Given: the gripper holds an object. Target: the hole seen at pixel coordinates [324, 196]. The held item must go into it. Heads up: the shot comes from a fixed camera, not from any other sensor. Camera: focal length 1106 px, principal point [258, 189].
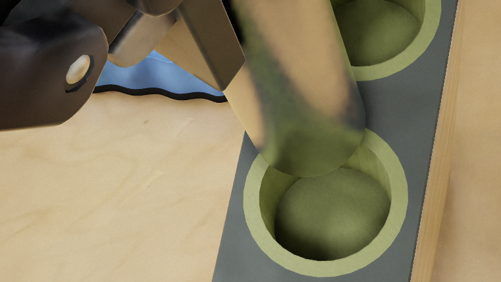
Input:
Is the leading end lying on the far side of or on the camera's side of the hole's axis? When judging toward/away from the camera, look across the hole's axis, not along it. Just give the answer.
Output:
far side
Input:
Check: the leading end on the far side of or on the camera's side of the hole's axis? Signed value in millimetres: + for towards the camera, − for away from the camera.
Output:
-16.4
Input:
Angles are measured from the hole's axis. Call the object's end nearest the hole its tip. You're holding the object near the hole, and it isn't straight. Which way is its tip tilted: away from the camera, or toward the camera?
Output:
toward
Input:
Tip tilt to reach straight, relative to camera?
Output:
4° away from the camera.
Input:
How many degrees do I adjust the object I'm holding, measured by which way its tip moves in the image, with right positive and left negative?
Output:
-3°
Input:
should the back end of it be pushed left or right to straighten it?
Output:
right
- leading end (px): [309, 126]
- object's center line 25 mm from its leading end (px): [288, 78]
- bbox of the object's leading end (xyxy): [254, 75, 366, 179]
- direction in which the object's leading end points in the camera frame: [0.22, 0.34, 0.92]
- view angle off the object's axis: 25°
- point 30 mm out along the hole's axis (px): [309, 152]
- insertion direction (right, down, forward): [0.15, 0.30, 0.94]
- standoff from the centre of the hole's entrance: 1.5 mm
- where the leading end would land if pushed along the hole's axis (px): [310, 128]
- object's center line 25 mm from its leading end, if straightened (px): [296, 83]
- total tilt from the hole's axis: 5°
